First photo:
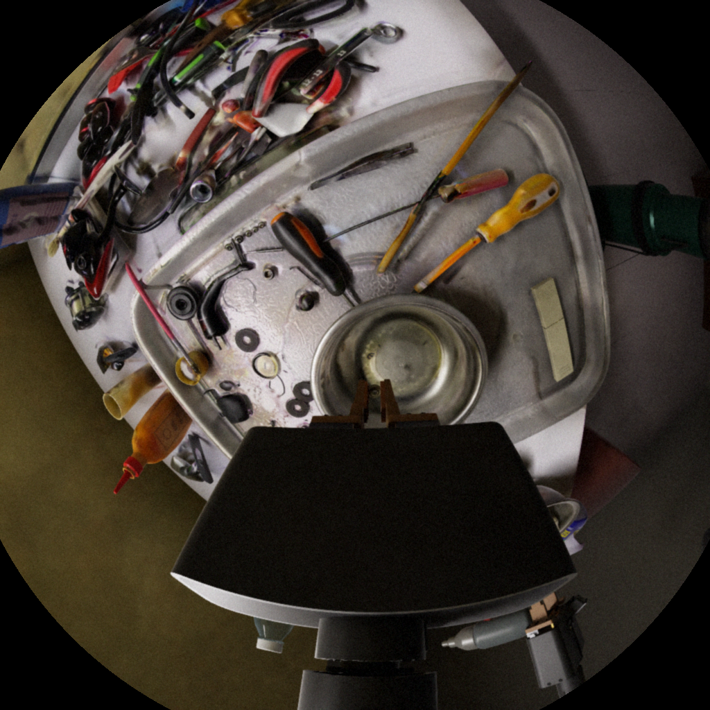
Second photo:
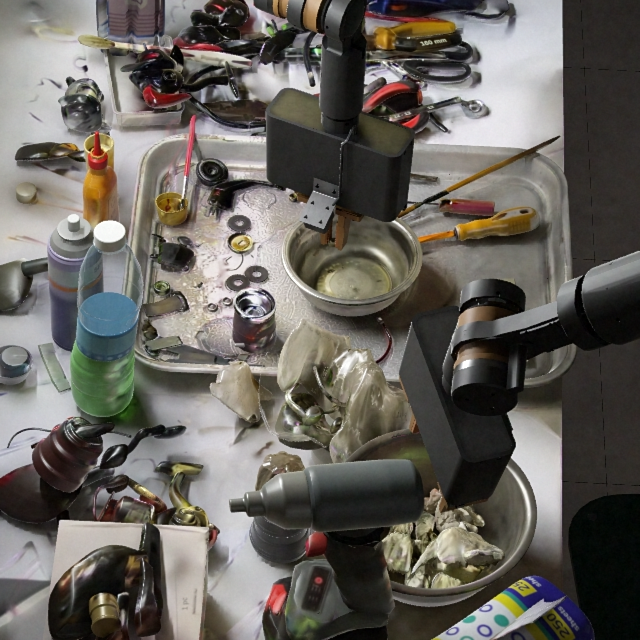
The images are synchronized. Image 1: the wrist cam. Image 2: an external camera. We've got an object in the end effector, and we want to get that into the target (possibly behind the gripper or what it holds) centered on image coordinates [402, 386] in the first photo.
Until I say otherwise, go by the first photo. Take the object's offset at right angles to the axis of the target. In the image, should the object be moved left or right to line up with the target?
Right
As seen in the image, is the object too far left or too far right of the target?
Too far left
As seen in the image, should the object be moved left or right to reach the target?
Right
